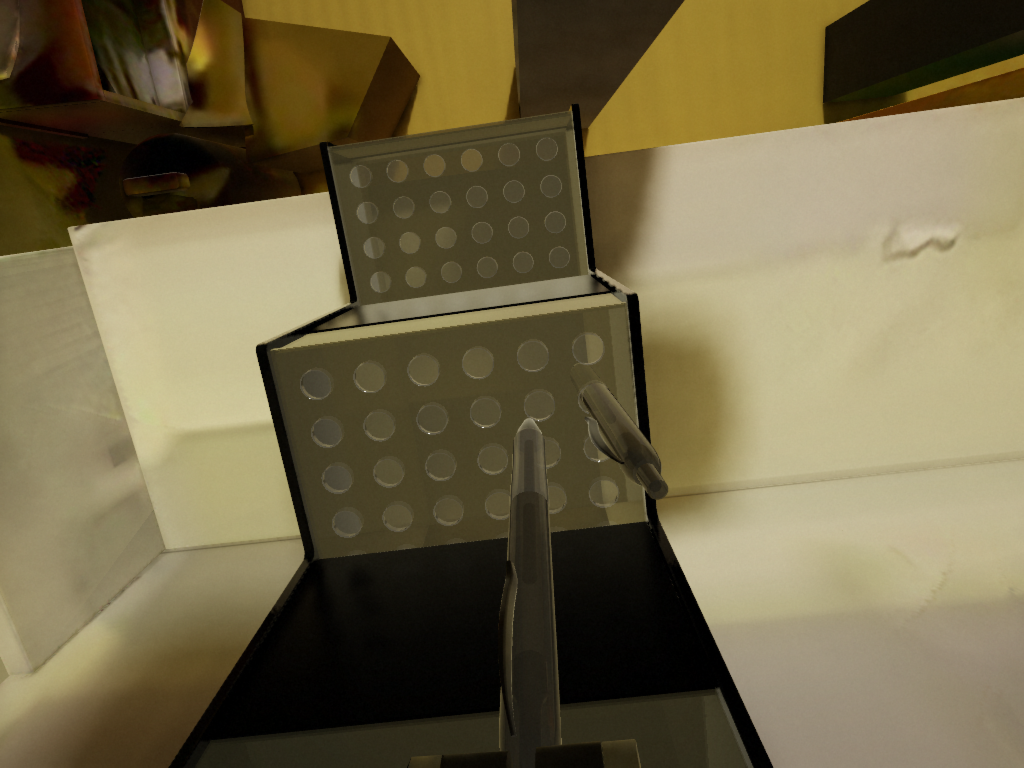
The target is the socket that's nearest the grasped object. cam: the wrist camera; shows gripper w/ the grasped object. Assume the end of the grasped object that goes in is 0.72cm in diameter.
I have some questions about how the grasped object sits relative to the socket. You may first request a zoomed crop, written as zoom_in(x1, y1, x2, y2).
zoom_in(470, 380, 570, 480)
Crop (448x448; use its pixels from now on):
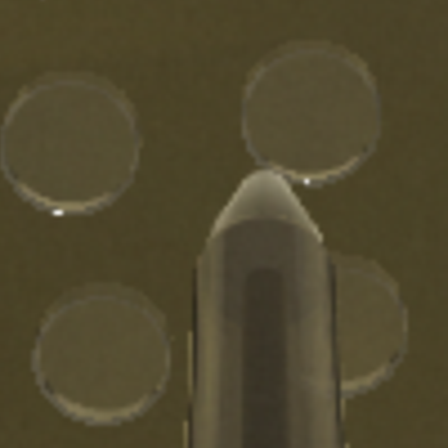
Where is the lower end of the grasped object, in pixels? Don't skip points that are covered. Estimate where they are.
[264, 187]
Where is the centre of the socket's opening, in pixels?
[311, 118]
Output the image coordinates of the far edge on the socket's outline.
[314, 180]
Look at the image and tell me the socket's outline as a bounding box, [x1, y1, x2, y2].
[246, 55, 376, 180]
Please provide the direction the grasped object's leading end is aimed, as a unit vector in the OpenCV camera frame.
[0.02, -0.36, 0.93]
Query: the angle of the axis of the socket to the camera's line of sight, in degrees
17.6°
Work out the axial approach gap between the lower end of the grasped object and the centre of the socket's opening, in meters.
0.016 m
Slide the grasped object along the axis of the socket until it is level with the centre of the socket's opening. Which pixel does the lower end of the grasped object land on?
[263, 125]
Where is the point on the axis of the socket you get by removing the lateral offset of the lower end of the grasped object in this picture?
[315, 179]
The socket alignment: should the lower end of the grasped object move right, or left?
Right
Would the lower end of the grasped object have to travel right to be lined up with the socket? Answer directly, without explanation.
Yes
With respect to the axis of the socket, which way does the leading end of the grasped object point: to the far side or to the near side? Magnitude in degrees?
Near side, 5.8°
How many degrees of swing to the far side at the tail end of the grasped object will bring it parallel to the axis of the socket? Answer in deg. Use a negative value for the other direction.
-5.8
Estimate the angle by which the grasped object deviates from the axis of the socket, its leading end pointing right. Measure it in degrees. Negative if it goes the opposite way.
+0.7
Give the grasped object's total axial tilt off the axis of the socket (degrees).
5.9°
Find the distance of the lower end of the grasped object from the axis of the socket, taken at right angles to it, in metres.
0.004 m
